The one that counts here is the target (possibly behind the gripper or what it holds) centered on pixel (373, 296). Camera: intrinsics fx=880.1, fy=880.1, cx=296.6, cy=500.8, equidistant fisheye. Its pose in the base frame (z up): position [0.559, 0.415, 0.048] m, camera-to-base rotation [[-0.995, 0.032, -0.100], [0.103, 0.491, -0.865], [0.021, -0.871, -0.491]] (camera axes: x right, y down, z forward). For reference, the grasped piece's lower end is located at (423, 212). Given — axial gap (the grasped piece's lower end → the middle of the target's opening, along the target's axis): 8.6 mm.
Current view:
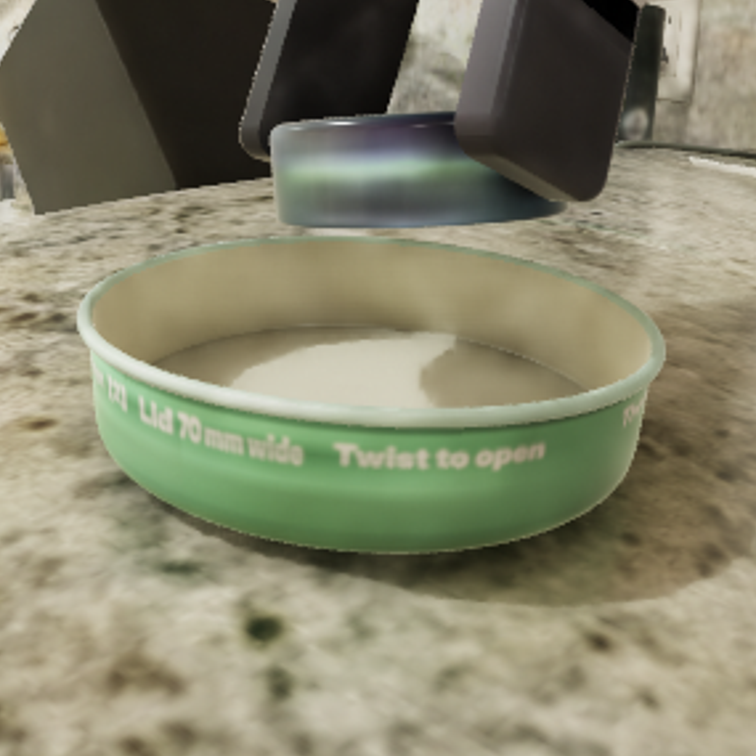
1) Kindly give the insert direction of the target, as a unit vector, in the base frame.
[0.00, 0.00, -1.00]

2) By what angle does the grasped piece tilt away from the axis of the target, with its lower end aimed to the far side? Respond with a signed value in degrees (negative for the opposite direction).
-5

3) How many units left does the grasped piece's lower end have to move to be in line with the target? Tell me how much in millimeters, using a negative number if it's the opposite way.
5.9

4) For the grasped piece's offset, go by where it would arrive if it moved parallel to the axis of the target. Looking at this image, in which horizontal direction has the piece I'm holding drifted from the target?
To the right.

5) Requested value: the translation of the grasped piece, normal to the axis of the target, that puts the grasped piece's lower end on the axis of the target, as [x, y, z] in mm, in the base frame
[8.9, 12.5, 0.0]

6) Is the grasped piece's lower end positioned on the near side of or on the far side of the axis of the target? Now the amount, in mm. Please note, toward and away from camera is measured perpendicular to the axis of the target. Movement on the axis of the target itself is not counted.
14.1 mm to the far side

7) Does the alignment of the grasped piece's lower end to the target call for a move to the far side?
No

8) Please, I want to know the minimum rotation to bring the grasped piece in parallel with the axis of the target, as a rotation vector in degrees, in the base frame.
[-6, -5, 0]

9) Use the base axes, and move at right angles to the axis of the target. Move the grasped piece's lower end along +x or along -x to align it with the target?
+x

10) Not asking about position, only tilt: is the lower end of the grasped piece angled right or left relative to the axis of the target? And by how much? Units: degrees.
7 degrees right

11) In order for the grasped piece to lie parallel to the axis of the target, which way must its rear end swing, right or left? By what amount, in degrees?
7 degrees right

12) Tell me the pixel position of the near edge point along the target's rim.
(356, 403)

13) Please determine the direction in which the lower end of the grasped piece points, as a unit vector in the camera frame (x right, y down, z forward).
[0.09, 0.91, 0.40]

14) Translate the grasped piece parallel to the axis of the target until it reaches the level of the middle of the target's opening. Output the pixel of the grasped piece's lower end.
(419, 272)
